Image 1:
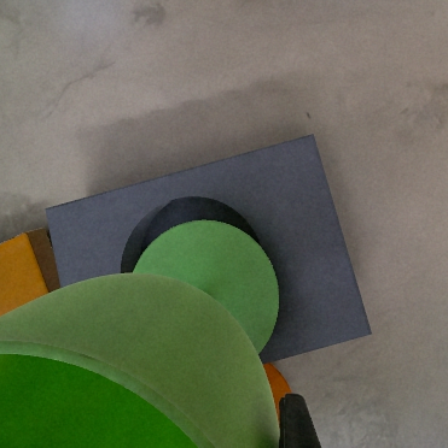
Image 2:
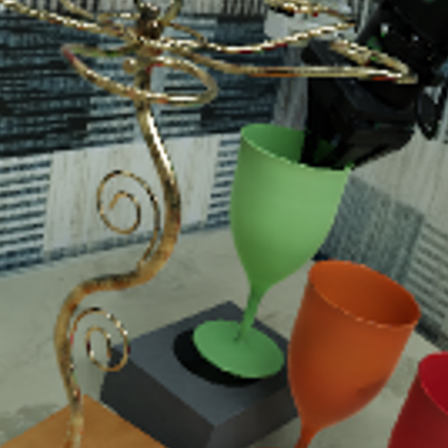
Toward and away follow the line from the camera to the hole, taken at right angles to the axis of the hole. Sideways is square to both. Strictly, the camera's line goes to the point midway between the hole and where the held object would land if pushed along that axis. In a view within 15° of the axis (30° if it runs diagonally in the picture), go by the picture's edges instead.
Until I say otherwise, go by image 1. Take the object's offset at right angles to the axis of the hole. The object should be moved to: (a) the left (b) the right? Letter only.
a
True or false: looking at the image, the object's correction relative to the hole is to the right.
False
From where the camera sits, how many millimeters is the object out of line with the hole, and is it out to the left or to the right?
8.5 mm, to the right
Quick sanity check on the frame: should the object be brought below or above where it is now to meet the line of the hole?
Above
